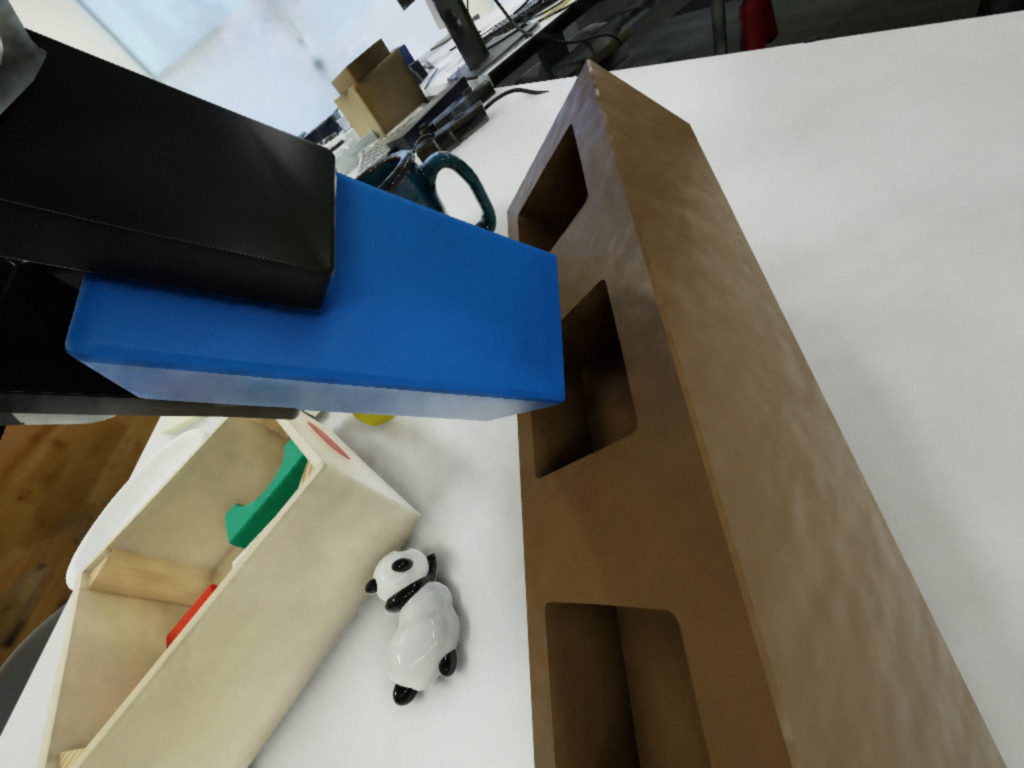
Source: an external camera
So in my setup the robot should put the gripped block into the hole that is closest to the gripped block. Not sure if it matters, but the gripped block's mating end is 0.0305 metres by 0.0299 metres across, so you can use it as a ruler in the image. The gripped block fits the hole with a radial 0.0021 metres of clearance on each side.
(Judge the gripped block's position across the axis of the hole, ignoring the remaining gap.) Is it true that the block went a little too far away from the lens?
Yes
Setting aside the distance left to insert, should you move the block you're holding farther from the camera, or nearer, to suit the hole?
Nearer
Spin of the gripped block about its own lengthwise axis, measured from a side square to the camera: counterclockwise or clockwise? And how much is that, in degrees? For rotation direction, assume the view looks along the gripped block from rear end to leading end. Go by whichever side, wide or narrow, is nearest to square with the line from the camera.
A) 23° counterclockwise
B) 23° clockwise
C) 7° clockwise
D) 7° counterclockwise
A
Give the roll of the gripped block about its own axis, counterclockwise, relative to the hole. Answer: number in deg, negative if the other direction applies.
-14
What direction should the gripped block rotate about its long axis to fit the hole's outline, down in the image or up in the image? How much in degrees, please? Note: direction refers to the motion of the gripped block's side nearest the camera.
Up, 14°
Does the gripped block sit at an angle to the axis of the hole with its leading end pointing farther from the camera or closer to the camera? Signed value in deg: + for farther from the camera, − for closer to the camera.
9
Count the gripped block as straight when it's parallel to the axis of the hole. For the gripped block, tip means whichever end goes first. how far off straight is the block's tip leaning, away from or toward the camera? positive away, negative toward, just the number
+9°
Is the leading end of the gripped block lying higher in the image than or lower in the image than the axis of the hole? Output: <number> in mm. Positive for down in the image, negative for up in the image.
-6
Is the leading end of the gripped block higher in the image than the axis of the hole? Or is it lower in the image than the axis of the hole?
Higher
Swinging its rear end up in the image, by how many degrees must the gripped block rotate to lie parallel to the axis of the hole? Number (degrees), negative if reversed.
3
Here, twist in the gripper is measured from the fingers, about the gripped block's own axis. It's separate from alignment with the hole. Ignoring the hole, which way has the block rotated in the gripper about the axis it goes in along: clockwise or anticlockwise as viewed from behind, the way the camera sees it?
clockwise
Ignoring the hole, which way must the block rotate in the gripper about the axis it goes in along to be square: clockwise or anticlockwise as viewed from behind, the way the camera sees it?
anticlockwise
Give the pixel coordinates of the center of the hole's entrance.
[568, 383]
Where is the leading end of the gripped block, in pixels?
[517, 345]
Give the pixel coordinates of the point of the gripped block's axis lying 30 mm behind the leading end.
[375, 317]
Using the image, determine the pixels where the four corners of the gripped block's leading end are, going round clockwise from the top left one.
[484, 306], [558, 248], [567, 403], [485, 423]
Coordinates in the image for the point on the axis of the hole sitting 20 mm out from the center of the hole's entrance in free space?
[483, 365]
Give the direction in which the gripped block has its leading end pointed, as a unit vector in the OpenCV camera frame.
[0.84, 0.10, 0.53]
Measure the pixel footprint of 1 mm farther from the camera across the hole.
2.5
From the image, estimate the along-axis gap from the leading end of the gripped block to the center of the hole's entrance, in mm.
12 mm
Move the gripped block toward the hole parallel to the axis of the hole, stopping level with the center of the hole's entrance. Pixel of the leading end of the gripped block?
[562, 356]
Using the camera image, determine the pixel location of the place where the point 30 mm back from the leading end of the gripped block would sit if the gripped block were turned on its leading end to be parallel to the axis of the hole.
[373, 309]
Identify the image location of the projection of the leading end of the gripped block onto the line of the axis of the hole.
[521, 373]
